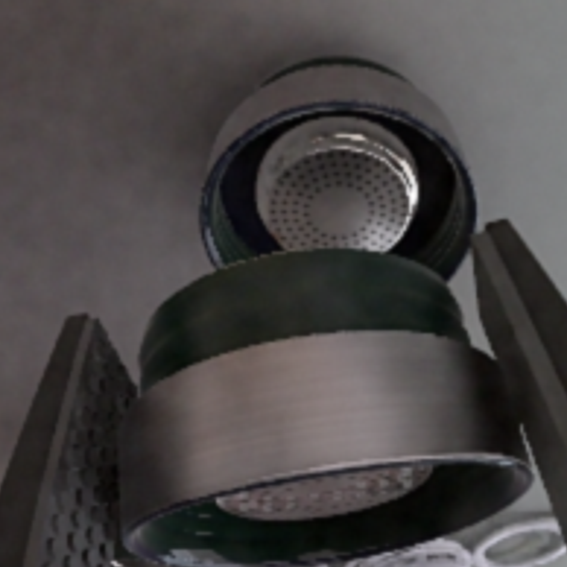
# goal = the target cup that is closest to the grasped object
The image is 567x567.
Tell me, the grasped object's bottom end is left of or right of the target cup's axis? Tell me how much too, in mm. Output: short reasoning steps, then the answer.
Leading end at (300, 340), target cup at (340, 228)
Gap along the axis ≈ 41.9 mm
Pushed straight in, it lands at (302, 211)
Its miss has a component of 37.6 px left
Scale that way ≈ 4.2 px/mm
Offset = 37.6 / 4.2 = 9.0 mm
Answer: Left, 9.0 mm
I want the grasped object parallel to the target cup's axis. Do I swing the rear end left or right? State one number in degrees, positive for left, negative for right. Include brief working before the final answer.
Leading end at (300, 340)
30 mm back along its center line: (325, 492)
If it were straight, that would be at (300, 474)
The difference has a component of 23.7 px right
At about 6.13 px/mm, that's 23.7 / 6.13 = 3.9 mm
Its rear end leans asin(3.9 / 30) = 7° that way, so its leading end points left
Answer: 7
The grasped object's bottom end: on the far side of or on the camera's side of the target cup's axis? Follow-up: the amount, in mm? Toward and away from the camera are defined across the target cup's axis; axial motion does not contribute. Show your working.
Leading end at (300, 340), target cup at (340, 228)
Gap along the axis ≈ 41.9 mm
Pushed straight in, it lands at (302, 211)
Its miss has a component of 17.6 px towards the camera
Scale that way ≈ 3.39 px/mm
Offset = 17.6 / 3.39 = 5.2 mm
Answer: Camera's side, 5.2 mm
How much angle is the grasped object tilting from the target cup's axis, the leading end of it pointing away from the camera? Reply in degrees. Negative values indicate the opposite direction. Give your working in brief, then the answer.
If it were straight, the grasped object would be seen about 46° from end-on
It's seen about 62° from end-on
Its rear end leans 62 - 46 = 16° away from the camera, so its leading end points towards the camera
Answer: -16
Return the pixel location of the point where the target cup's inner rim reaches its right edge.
(472, 223)
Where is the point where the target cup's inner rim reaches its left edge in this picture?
(206, 231)
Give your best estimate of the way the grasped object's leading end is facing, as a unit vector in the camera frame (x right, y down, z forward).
[-0.16, -0.75, 0.64]
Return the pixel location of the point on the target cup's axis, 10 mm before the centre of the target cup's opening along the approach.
(341, 254)
